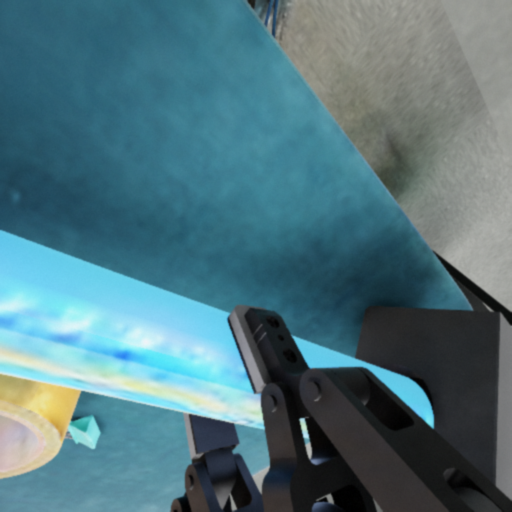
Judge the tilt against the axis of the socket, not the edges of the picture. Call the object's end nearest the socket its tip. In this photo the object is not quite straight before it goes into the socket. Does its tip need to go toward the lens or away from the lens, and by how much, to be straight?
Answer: Away from the lens, 10°

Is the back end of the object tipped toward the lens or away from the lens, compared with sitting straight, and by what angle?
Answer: Away from the lens, 10°

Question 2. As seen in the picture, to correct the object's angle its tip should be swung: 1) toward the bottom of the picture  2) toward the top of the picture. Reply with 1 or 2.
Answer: 1

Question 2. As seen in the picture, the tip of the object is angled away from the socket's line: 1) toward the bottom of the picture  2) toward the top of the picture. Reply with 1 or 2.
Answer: 2

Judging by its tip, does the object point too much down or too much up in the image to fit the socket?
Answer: up

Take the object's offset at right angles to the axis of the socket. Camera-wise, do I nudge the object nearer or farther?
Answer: farther

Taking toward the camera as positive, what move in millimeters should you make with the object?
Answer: -7 mm

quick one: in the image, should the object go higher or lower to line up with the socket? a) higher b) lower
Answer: a
